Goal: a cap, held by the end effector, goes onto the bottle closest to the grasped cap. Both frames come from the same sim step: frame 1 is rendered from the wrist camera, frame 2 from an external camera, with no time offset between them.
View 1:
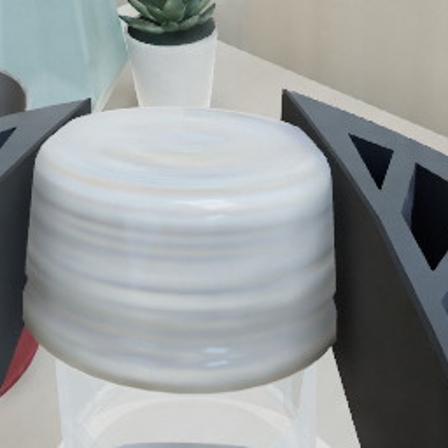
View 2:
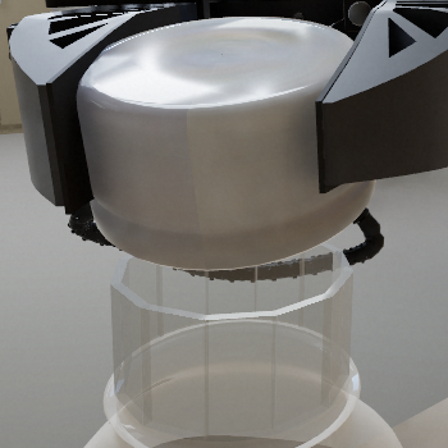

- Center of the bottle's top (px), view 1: (183, 362)
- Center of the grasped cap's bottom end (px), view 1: (180, 301)
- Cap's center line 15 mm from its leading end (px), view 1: (182, 184)
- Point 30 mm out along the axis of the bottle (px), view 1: (174, 169)
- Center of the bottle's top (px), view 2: (235, 265)
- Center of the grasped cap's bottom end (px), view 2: (238, 185)
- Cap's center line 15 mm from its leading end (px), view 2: (227, 93)
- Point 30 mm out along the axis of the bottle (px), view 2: (236, 65)
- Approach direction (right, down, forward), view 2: [-0.04, 0.98, 0.19]
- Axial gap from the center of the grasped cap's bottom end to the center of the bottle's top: 11.8 mm
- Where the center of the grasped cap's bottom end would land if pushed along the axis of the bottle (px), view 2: (238, 260)
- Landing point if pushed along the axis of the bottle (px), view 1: (183, 374)
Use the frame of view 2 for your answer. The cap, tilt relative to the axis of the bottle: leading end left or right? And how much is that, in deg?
Right, 6 degrees
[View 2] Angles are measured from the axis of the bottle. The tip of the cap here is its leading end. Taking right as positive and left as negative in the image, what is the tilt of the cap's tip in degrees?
6°
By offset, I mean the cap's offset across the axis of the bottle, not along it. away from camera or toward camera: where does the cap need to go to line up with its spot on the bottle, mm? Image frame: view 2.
toward camera, 1.9 mm
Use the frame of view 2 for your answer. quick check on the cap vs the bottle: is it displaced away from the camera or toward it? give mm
away from the camera, 1.9 mm
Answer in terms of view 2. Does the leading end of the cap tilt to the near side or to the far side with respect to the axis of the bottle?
Far side
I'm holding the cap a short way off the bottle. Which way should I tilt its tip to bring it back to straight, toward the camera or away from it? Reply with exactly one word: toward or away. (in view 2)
toward
